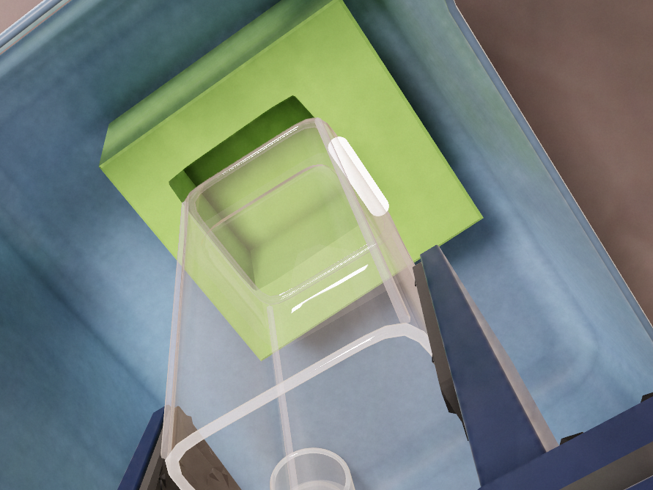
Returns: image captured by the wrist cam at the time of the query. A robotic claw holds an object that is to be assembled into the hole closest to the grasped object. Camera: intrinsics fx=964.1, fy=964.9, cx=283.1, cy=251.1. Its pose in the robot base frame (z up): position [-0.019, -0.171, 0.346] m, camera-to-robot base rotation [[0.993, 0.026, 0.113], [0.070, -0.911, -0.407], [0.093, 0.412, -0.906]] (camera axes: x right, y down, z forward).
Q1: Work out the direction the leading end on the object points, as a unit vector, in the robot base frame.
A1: [-0.02, 0.12, -0.99]
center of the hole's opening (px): (274, 196)
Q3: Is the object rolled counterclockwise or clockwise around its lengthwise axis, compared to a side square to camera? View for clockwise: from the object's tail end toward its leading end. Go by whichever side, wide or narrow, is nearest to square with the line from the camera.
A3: counterclockwise
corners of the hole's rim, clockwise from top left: (164, 181), (296, 90), (380, 210), (254, 293)
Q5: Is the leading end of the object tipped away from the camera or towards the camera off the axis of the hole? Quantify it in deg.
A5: 7° towards
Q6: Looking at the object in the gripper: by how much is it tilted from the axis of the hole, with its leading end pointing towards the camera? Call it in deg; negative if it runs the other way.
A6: +7
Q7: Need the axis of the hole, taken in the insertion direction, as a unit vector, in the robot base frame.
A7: [0.00, 0.00, -1.00]
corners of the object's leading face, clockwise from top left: (175, 197), (318, 106), (401, 229), (266, 308)
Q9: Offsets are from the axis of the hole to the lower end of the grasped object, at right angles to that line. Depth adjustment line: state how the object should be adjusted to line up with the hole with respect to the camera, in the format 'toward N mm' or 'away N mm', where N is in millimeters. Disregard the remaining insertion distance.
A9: away 7.8 mm
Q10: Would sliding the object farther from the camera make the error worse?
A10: No
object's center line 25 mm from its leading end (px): (303, 267)
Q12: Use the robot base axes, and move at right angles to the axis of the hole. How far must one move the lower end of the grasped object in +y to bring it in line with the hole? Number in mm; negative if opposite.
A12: -8.3
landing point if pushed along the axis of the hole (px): (279, 168)
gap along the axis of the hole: 33.5 mm
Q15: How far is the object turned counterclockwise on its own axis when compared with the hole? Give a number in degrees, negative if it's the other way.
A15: -1
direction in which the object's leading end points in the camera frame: [-0.11, -0.52, 0.85]
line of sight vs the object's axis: 30°
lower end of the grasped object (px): (291, 213)
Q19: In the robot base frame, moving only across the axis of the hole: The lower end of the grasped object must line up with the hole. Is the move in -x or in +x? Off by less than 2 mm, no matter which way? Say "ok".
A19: ok
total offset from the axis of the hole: 8.4 mm
